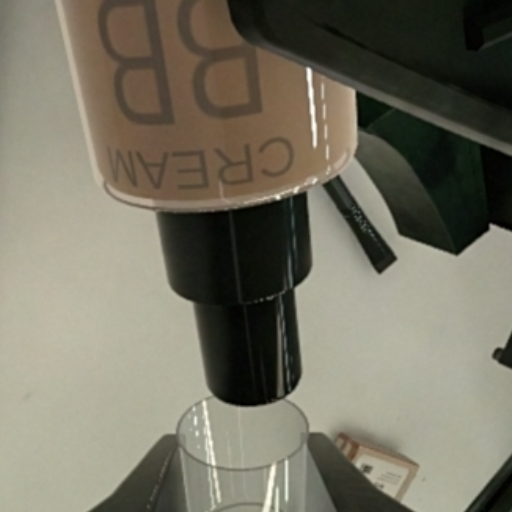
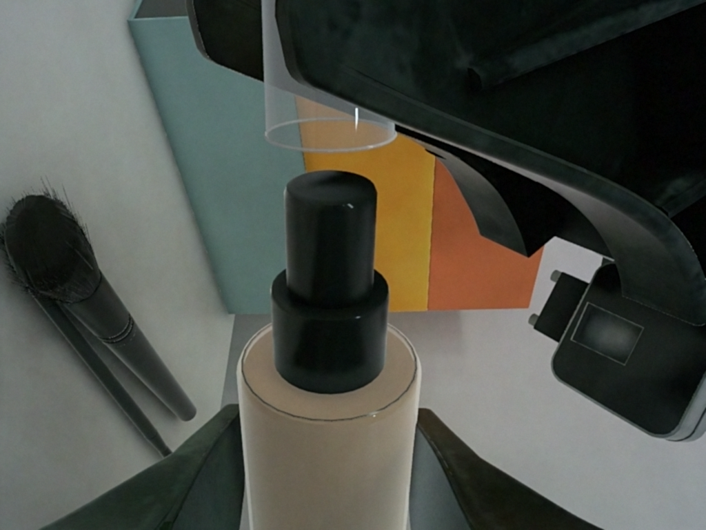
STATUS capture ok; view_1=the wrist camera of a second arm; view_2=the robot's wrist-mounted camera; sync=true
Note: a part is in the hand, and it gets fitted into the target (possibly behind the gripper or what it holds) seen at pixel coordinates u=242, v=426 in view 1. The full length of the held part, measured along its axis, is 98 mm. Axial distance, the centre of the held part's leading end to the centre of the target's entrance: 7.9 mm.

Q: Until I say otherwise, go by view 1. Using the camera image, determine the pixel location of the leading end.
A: (254, 381)
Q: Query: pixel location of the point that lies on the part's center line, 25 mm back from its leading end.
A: (236, 246)
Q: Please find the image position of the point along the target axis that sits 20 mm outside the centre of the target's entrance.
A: (237, 323)
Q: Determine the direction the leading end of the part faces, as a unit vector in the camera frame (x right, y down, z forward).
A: [0.13, 0.88, 0.46]
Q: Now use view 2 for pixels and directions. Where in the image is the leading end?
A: (330, 184)
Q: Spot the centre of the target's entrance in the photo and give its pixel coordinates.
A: (330, 134)
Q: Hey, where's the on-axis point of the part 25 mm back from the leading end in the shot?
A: (330, 305)
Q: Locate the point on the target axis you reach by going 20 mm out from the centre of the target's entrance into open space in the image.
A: (331, 242)
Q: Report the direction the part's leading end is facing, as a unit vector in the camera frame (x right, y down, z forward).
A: [0.02, -0.86, -0.50]
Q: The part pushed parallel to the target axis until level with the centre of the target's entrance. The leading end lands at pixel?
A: (330, 138)
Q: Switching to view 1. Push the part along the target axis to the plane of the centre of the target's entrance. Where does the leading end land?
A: (256, 420)
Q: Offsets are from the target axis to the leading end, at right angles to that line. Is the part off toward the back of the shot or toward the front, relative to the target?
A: Toward the back
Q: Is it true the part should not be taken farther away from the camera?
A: Yes
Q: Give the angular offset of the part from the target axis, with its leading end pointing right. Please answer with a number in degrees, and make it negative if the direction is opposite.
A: 4
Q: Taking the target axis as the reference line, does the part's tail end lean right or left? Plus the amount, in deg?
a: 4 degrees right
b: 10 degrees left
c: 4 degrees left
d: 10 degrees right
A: c
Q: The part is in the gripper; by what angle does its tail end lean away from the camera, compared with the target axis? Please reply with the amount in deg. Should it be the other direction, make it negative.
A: -2
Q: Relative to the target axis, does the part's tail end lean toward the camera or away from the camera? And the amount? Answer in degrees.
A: toward, 2 degrees
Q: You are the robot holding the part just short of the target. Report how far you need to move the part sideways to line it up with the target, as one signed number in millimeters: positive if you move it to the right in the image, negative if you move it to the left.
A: -2 mm
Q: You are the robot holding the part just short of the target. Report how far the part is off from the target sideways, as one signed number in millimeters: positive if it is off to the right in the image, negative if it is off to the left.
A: +2 mm
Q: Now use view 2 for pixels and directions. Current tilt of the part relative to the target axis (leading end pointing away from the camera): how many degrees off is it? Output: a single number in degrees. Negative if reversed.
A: -5
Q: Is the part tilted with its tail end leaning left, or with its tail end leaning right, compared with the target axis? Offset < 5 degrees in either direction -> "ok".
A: ok
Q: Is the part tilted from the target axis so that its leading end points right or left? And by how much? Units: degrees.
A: right, 1 degree
